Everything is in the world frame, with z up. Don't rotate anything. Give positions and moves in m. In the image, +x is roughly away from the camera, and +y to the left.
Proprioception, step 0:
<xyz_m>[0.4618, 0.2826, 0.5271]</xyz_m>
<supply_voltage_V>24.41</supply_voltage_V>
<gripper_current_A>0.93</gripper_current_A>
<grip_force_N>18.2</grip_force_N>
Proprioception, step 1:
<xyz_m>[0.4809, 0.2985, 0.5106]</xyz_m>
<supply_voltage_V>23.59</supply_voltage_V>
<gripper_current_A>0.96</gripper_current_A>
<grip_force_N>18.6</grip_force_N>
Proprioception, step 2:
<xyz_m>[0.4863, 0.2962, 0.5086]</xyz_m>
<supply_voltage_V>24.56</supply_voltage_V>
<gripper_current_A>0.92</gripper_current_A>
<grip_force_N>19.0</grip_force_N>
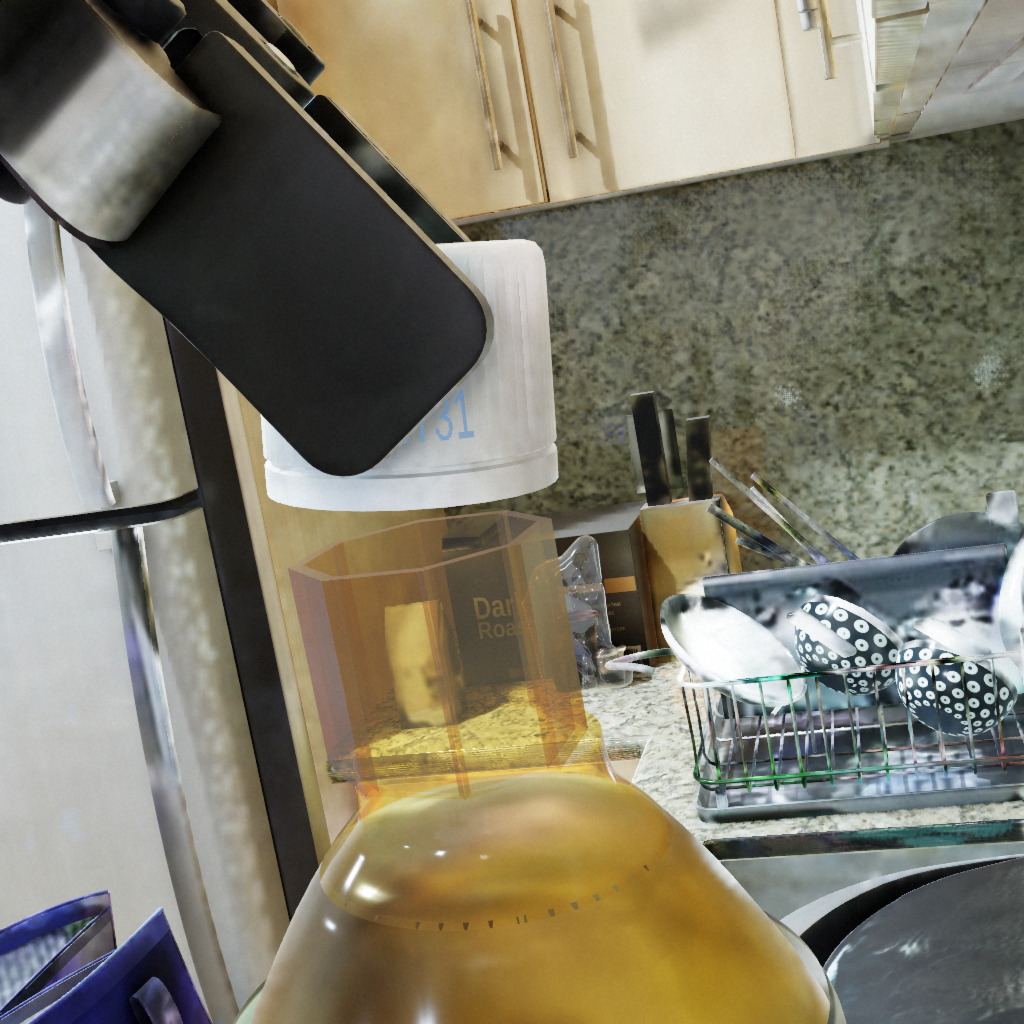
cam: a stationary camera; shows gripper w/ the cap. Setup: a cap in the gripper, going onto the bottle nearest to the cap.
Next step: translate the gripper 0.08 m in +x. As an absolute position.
[0.5663, 0.2962, 0.5086]

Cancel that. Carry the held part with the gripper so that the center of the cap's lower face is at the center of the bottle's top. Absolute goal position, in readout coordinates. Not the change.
[0.4774, 0.2956, 0.5039]

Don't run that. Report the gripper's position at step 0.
[0.4618, 0.2826, 0.5271]
